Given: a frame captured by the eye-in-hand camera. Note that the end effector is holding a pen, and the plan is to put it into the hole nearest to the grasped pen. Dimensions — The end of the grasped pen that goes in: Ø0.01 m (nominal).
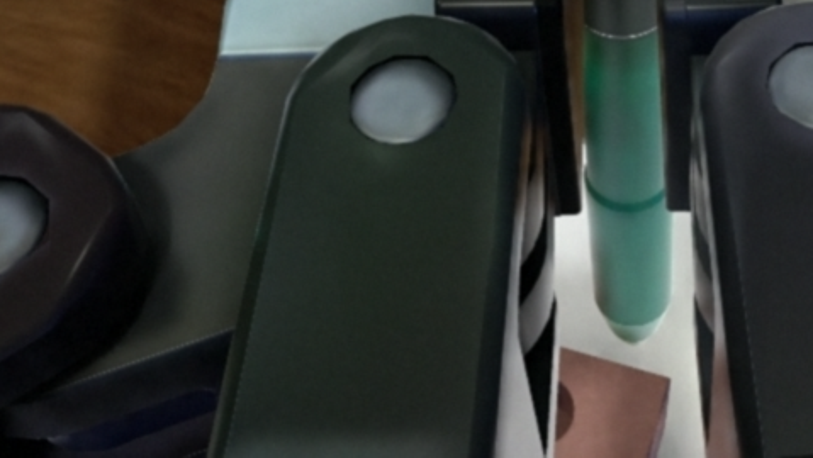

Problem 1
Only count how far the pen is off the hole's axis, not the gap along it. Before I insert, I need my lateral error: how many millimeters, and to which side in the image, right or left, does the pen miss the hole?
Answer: 14.1 mm, right

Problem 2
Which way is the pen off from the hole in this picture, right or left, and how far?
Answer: Right, 14.1 mm

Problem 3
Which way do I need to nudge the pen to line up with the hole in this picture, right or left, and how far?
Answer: Left, 14.1 mm

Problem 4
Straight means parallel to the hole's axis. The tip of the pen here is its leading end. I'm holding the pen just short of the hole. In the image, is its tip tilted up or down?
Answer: Down

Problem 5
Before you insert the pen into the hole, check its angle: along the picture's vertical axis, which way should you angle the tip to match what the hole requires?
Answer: Up

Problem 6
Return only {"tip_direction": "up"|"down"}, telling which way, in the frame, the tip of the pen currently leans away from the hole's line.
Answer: {"tip_direction": "down"}

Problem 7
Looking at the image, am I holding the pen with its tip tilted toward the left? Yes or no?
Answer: No

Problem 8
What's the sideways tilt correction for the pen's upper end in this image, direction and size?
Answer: Right, 2°
